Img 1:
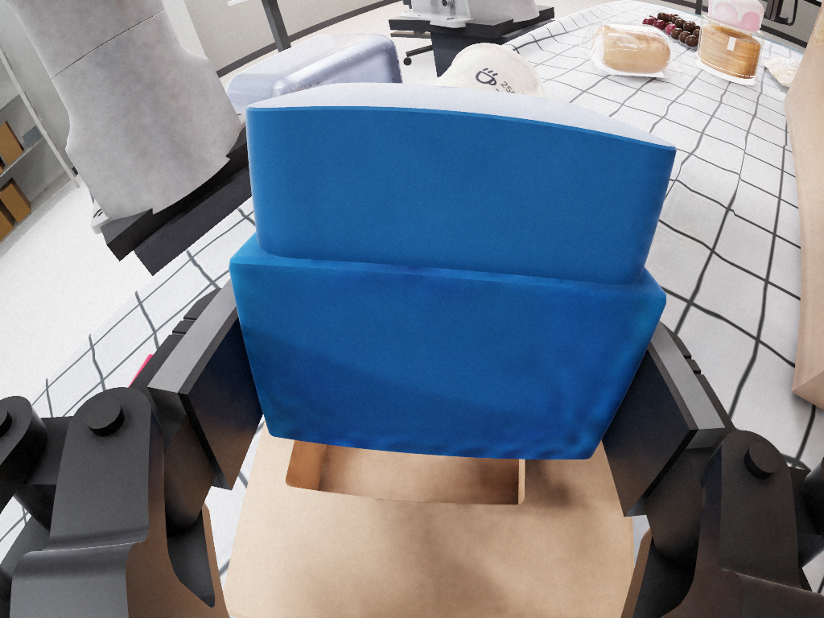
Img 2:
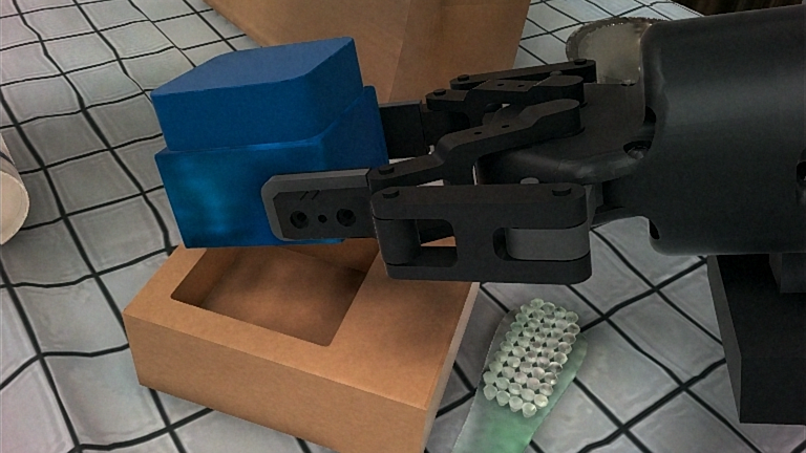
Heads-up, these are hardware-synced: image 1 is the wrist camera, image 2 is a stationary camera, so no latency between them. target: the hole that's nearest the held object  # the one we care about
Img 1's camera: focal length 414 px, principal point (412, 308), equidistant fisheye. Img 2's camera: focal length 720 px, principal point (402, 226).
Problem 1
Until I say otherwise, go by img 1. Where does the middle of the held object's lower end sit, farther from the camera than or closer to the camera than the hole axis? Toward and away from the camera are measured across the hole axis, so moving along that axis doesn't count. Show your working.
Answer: Img 1: leading end at (436, 347), hole at (410, 389)
Img 2: leading end at (294, 207), hole at (284, 265)
Let g be the gap along the axis, d the offset away from img 1's camera, and s the offset to the right in img 1
s ≈ 9.6 mm
In img 1 it looks 7.2 mm out along the axis: 0.49 g + 0.87 d - 0.07 s = 7.2
In img 2 it looks 22.7 mm out along the axis: 0.72 g + 0.08 d + 0.69 s = 22.7
Solving: g = 22.7 mm, d = -3.8 mm
Final answer: closer

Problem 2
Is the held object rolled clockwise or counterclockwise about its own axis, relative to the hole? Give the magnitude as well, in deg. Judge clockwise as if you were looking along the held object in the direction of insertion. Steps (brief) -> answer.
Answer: Across its leading end, its midline runs from (307, 336) to (563, 356)
Matched to the hole, that would run from (309, 331) to (564, 361)
So it's rolled about 4° counterclockwise
Final answer: counterclockwise, 4°

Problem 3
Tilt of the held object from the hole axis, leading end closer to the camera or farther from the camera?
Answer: closer

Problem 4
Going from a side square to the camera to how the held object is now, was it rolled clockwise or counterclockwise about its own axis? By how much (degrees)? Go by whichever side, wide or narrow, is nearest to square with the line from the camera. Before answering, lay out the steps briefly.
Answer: Across its leading end, its midline runs from (307, 336) to (563, 356)
Square to the camera, that would run from (309, 332) to (564, 360)
So it's rolled about 3° counterclockwise
Final answer: counterclockwise, 3°

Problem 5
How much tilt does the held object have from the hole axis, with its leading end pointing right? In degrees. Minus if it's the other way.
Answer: -16
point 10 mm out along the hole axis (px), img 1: (404, 372)
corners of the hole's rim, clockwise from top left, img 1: (330, 304), (519, 300), (524, 504), (284, 485)
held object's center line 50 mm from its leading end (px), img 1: (457, 132)
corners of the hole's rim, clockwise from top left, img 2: (247, 198), (386, 237), (328, 348), (168, 298)
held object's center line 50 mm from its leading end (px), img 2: (261, 83)
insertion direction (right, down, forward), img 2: [-0.09, 0.75, 0.65]
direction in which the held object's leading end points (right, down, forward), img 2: [0.17, 0.89, 0.43]
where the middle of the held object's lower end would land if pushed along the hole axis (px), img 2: (295, 249)
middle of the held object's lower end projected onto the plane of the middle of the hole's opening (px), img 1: (445, 390)

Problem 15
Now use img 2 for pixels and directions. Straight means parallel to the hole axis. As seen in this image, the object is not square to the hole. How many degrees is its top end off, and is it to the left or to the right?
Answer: 13 degrees, to the left

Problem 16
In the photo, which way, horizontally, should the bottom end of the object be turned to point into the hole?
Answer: Left
